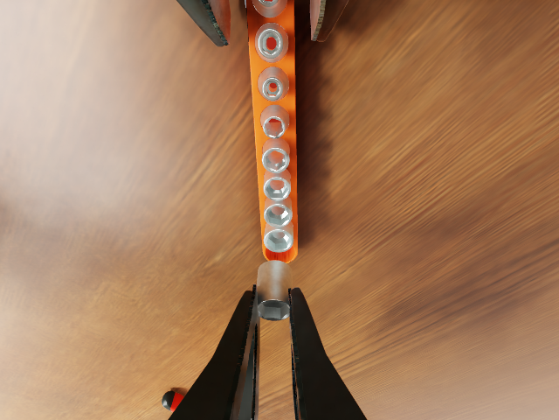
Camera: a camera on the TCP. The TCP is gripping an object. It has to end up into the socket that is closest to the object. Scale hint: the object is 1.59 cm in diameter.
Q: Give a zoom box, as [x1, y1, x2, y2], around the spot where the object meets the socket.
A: [220, 200, 350, 330]
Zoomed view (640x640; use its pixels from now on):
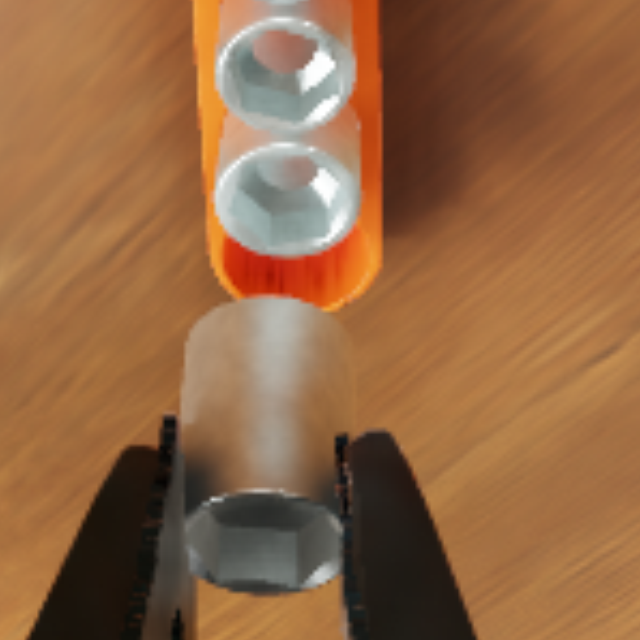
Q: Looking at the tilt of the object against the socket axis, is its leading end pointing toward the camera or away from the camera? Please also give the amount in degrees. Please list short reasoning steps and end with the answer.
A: Leading end at (269, 348)
20 mm back along its center line: (263, 542)
If it were straight, that would be at (262, 530)
The difference has a component of 12.4 px away from the camera
At about 7.81 px/mm, that's 12.4 / 7.81 = 1.6 mm
Its rear end leans asin(1.6 / 20) = 5° that way, so its leading end points toward the camera
So: 5 degrees toward
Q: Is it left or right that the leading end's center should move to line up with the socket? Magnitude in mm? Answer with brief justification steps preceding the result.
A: Leading end at (269, 348), socket at (296, 257)
Gap along the axis ≈ 18.0 mm
Pushed straight in, it lands at (274, 223)
Its miss has a component of 22.5 px left
Scale that way ≈ 9.31 px/mm
Offset = 22.5 / 9.31 = 2.4 mm
So: 2.4 mm right
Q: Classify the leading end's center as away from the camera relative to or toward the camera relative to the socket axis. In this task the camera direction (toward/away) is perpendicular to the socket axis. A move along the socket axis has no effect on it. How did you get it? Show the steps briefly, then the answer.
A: Leading end at (269, 348), socket at (296, 257)
Gap along the axis ≈ 18.0 mm
Pushed straight in, it lands at (274, 223)
Its miss has a component of 33.4 px toward the camera
Scale that way ≈ 7.13 px/mm
Offset = 33.4 / 7.13 = 4.7 mm
So: Toward
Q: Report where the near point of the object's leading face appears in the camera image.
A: (270, 291)
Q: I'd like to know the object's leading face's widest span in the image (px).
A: 167
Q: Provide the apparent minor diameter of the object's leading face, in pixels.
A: 109
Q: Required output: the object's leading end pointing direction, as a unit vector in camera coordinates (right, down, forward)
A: [0.01, -0.61, 0.79]
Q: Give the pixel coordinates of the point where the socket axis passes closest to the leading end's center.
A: (294, 384)
